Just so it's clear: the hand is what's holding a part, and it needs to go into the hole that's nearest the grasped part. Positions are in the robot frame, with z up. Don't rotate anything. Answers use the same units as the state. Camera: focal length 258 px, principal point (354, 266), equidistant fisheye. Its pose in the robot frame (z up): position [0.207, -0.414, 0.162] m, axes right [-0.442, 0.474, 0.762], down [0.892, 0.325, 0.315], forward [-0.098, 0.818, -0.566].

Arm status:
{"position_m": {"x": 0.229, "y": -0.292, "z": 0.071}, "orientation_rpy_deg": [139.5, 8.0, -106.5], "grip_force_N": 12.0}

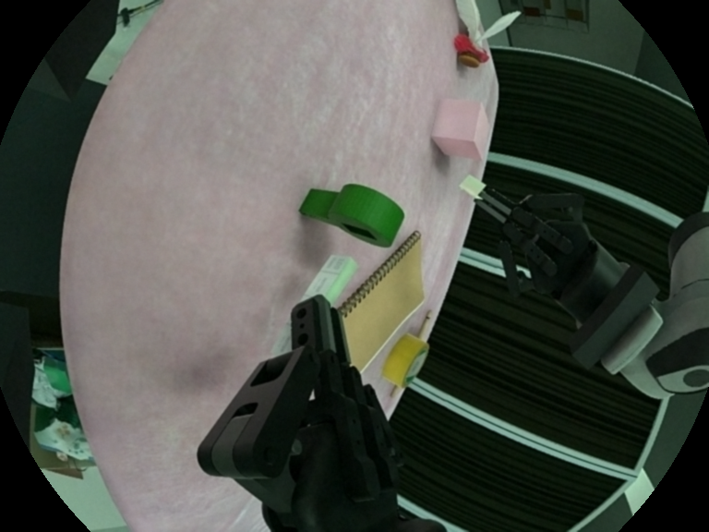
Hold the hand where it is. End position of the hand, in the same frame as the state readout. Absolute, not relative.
{"x": 0.229, "y": -0.292, "z": 0.071}
